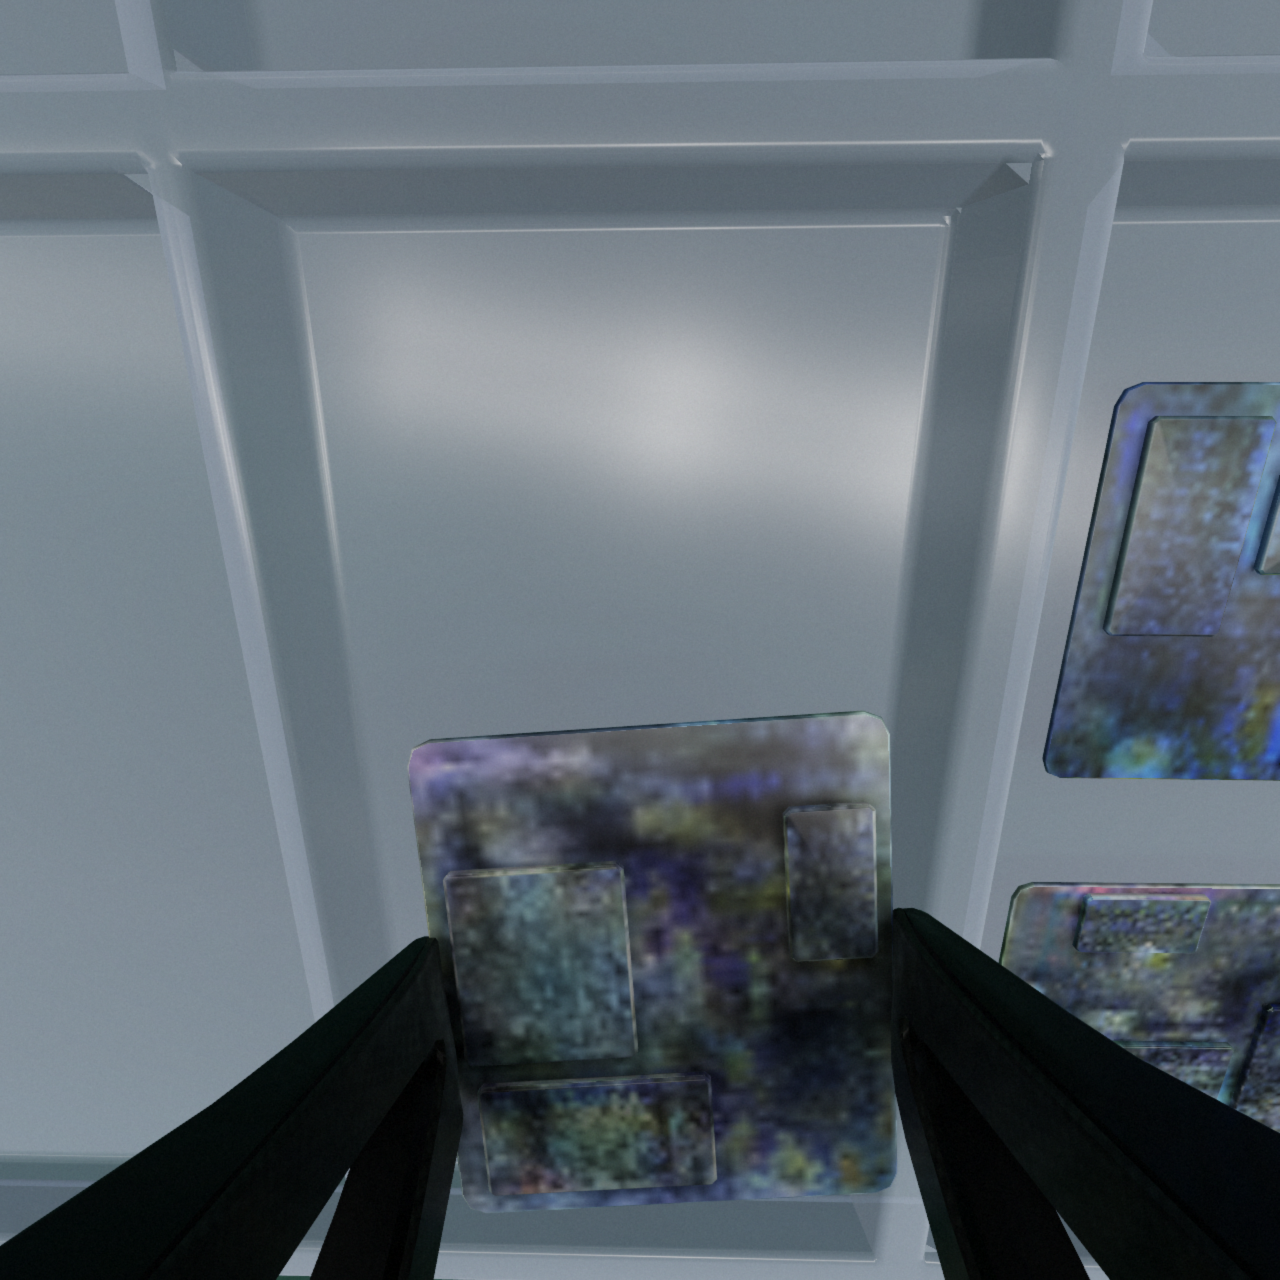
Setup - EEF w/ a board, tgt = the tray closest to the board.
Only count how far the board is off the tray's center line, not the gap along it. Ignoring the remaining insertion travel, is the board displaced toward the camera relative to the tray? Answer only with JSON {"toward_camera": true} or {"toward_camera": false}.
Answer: {"toward_camera": false}
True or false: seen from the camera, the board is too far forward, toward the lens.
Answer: False
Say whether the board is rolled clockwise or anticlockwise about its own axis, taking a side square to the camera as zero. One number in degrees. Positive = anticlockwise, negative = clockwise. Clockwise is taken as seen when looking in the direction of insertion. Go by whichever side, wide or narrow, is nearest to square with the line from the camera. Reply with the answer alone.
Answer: +2
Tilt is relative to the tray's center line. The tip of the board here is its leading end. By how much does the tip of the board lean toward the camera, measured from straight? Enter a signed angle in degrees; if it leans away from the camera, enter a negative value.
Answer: -10°
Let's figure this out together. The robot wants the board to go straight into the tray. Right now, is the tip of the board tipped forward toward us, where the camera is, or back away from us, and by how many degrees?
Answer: Back away from us, 10 degrees.
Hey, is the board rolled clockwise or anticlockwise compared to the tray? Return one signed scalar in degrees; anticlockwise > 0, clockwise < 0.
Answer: +4
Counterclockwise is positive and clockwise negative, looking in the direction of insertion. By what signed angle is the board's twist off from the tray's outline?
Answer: +4°
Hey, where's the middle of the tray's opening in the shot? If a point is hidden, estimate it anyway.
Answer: (619, 855)
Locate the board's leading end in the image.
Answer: (663, 974)
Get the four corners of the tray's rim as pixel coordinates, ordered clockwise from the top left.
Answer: (176, 160), (1049, 148), (878, 1262), (378, 1251)
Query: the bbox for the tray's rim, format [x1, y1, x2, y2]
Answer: [176, 148, 1049, 1262]
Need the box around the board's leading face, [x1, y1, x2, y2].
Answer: [405, 708, 895, 1208]
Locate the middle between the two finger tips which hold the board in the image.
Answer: (662, 969)
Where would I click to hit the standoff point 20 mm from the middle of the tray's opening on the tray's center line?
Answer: (611, 958)
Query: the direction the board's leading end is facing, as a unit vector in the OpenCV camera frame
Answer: [0.01, -0.16, 0.99]
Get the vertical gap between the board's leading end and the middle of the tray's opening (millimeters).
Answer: 14 mm
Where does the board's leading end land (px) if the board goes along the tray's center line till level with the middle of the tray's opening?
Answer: (662, 899)
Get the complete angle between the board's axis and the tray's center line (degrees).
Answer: 10°
